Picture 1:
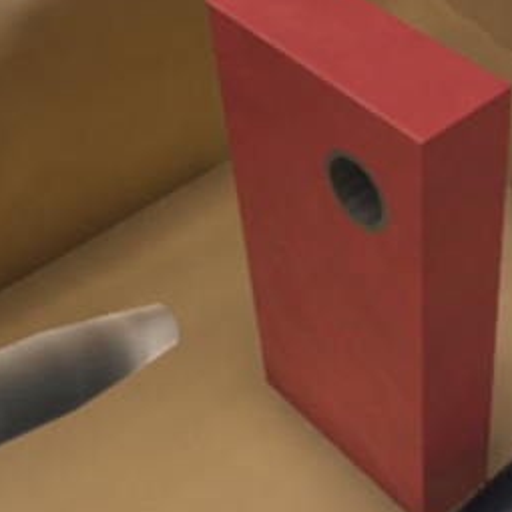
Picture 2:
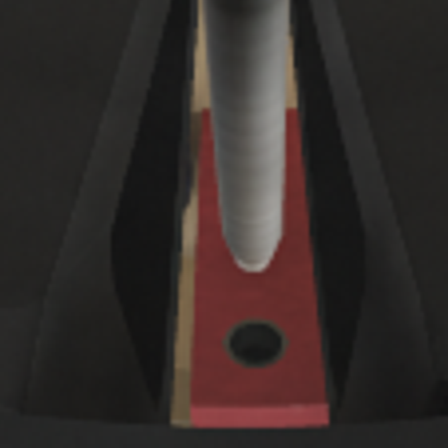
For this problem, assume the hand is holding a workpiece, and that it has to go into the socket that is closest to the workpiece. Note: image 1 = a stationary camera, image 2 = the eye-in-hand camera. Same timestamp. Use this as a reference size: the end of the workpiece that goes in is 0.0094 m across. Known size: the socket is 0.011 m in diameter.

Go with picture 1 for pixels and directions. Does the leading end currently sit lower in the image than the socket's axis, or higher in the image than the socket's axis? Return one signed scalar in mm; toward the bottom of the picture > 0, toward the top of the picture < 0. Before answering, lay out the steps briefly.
Leading end at (166, 324), socket at (355, 191)
Gap along the axis ≈ 33.3 mm
Pushed straight in, it lands at (355, 201)
Its miss has a component of 8.7 px toward the bottom of the picture
Scale that way ≈ 7.06 px/mm
Offset = 8.7 / 7.06 = 1.2 mm
Final answer: 1.2
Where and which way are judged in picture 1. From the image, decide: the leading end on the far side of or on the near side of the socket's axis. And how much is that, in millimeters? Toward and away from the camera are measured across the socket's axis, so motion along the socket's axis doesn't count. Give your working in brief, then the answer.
Picture 1: leading end at (166, 324), socket at (355, 191)
Picture 2: leading end at (253, 259), socket at (255, 342)
Let g be the gap along the axis, d the offset away from picture 1's camera, and s the offset downward in picture 1
s ≈ 1.2 mm
In picture 1 it looks 30.4 mm out along the axis: 0.89 g + 0.46 d = 30.4
In picture 2 it looks 0.3 mm across the axis (right is positive): 0.65 d - 0.76 s = 0.3
Solving: g = 33.2 mm, d = 1.9 mm
Final answer: Far side, 1.9 mm
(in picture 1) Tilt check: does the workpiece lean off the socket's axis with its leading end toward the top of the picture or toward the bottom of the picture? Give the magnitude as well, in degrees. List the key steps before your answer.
Leading end at (166, 324)
20 mm back along its center line: (33, 382)
If it were straight, that would be at (38, 406)
The difference has a component of 23.4 px toward the top of the picture
At about 7.97 px/mm, that's 23.4 / 7.97 = 2.9 mm
Its back end leans asin(2.9 / 20) = 8° that way, so its leading end points toward the bottom of the picture
Final answer: Down, 8 degrees
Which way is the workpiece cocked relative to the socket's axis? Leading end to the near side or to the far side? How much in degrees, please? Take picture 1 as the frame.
Far side, 10 degrees
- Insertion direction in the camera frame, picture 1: [0.79, -0.51, 0.35]
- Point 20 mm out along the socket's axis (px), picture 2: (253, 300)
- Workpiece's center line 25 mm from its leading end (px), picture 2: (251, 214)
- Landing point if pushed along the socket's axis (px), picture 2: (256, 334)
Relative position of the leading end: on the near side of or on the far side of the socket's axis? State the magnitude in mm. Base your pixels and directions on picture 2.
Far side, 2.2 mm
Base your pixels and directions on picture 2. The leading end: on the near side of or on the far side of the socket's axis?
Far side
